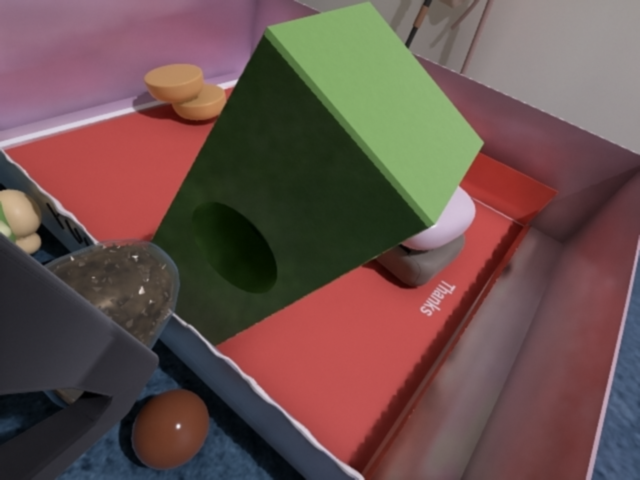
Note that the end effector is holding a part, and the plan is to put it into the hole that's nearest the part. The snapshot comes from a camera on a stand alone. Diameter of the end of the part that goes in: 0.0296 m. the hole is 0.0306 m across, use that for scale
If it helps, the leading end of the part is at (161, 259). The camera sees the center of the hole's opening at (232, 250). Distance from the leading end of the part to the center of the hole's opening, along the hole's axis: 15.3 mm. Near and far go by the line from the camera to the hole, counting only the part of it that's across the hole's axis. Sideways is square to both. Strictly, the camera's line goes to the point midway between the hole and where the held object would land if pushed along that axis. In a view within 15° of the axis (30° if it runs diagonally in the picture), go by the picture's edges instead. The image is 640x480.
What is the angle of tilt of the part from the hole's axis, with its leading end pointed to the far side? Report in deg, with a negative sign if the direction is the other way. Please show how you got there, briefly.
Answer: If it were straight, the part would be seen about 67° from end-on
It's seen about 71° from end-on
Its back end leans 71 - 67 = 4° to the far side, so its leading end points to the near side
So: -4
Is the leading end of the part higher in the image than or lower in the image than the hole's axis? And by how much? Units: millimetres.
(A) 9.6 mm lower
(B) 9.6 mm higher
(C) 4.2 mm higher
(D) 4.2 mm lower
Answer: B
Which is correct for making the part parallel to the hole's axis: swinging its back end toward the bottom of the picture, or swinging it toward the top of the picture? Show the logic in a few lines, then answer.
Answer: Leading end at (161, 259)
10 mm back along its center line: (129, 285)
If it were straight, that would be at (128, 283)
The difference has a component of 2.8 px toward the bottom of the picture
At about 4.26 px/mm, that's 2.8 / 4.26 = 0.7 mm
Its back end leans asin(0.7 / 10) = 4° that way, so its leading end points toward the top of the picture
So: up
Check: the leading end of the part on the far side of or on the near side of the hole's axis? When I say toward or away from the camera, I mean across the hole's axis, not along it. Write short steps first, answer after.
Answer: Leading end at (161, 259), hole at (232, 250)
Gap along the axis ≈ 15.3 mm
Pushed straight in, it lands at (203, 228)
Its miss has a component of 8.5 px to the far side
Scale that way ≈ 1.87 px/mm
Offset = 8.5 / 1.87 = 4.5 mm
So: far side
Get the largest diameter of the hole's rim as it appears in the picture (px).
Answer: 111
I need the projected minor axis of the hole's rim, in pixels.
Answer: 59
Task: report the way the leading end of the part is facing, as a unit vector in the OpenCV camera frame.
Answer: [0.52, -0.61, 0.60]
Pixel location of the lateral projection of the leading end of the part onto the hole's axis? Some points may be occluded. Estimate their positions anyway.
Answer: (192, 283)
